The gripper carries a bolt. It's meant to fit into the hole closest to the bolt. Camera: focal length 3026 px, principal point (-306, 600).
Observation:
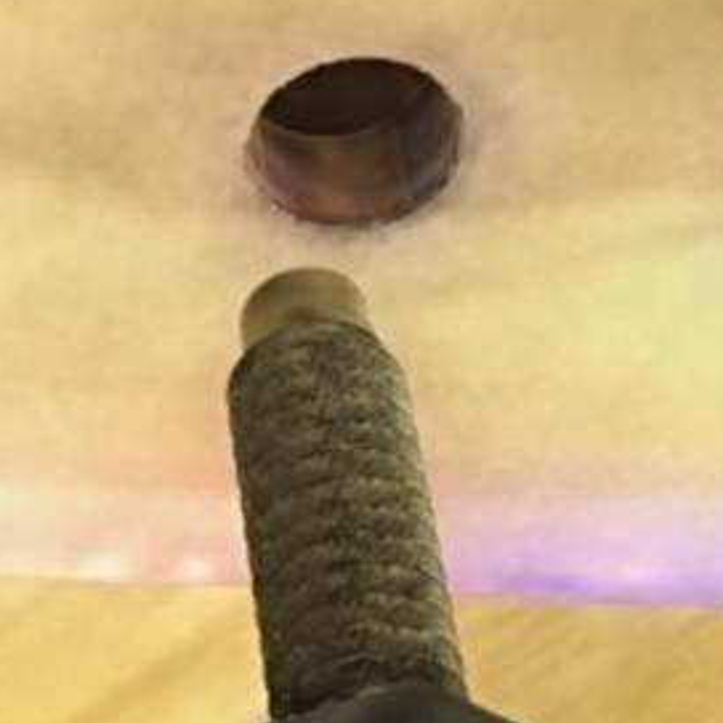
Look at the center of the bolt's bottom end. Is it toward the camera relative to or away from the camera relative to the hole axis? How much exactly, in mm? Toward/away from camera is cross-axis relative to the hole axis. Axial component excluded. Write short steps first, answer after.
Leading end at (302, 311), hole at (353, 146)
Gap along the axis ≈ 12.9 mm
Pushed straight in, it lands at (284, 189)
Its miss has a component of 28.9 px away from the camera
Scale that way ≈ 11.54 px/mm
Offset = 28.9 / 11.54 = 2.5 mm
Answer: 2.5 mm away
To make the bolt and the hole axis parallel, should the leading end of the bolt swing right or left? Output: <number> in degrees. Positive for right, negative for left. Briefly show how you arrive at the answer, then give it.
Leading end at (302, 311)
30 mm back along its center line: (356, 644)
If it were straight, that would be at (353, 641)
The difference has a component of 2.3 px right
At about 17.36 px/mm, that's 2.3 / 17.36 = 0.1 mm
Its back end leans asin(0.1 / 30) = 0° that way
Answer: 0
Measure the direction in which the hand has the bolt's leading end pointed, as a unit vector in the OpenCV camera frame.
[0.03, -0.72, 0.69]
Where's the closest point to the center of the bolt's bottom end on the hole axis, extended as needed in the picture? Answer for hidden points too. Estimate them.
(375, 268)
